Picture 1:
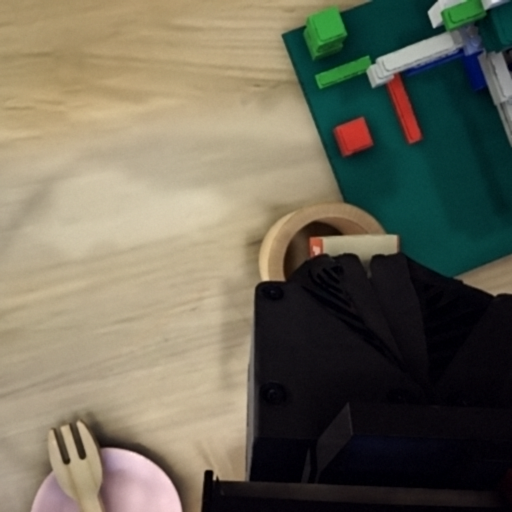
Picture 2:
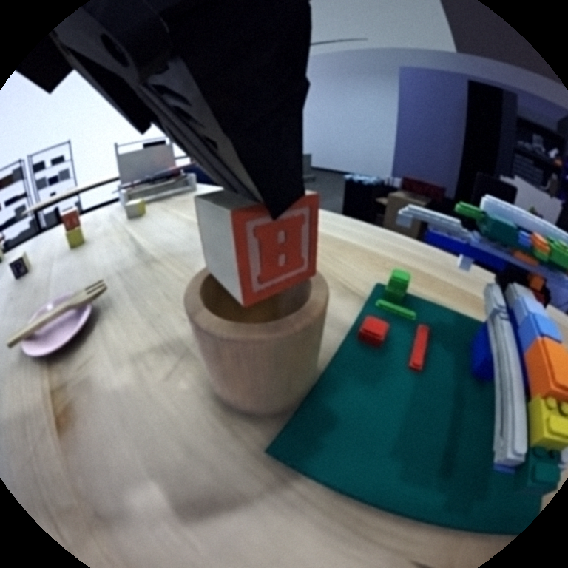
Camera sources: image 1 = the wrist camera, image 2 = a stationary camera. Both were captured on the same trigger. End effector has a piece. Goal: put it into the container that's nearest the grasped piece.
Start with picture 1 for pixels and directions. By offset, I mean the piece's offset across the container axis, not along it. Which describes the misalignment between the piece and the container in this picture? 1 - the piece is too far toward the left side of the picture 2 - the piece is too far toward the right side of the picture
2
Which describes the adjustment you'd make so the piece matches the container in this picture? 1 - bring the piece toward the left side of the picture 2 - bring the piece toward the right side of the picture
1
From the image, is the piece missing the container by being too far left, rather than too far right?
No
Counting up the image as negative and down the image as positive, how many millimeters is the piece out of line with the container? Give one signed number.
+1 mm
